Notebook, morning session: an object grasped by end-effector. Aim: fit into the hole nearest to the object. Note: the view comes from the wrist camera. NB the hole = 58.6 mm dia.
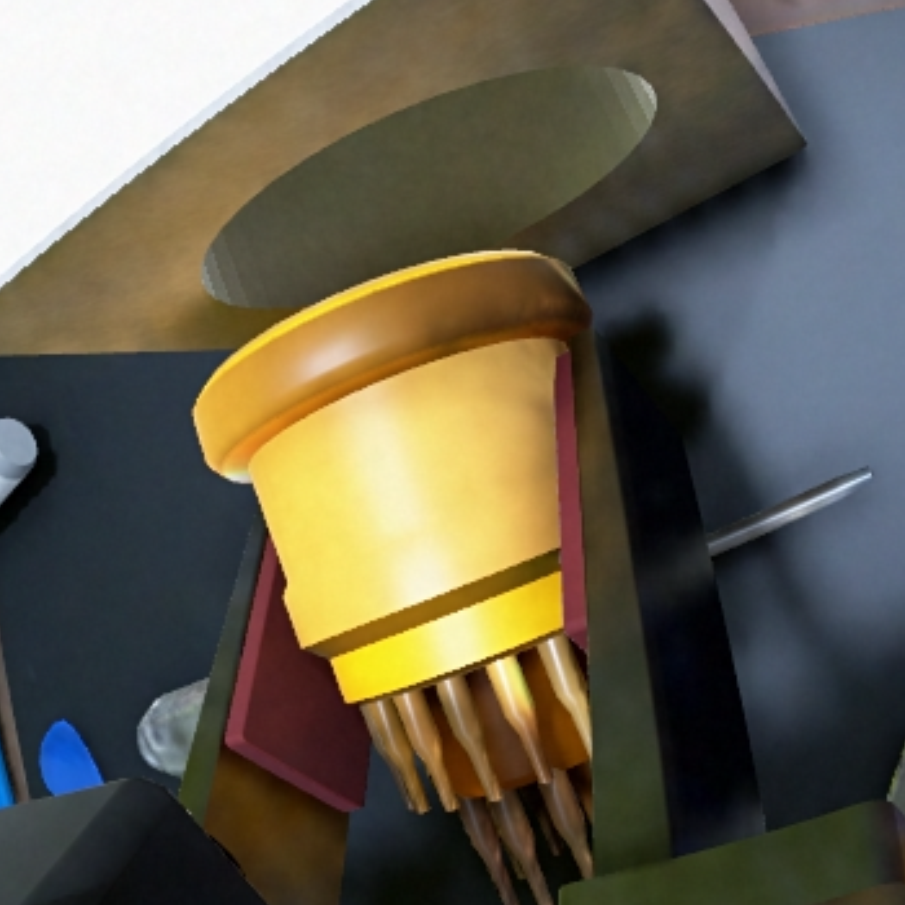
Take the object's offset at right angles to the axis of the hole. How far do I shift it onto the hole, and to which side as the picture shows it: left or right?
13.2 mm to the right
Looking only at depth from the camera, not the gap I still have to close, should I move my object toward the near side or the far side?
Toward the near side.
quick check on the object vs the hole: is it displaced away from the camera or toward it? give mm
away from the camera, 21.7 mm
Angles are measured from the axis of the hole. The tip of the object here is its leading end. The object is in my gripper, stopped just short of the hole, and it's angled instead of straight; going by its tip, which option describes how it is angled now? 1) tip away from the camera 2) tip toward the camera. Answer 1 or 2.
1
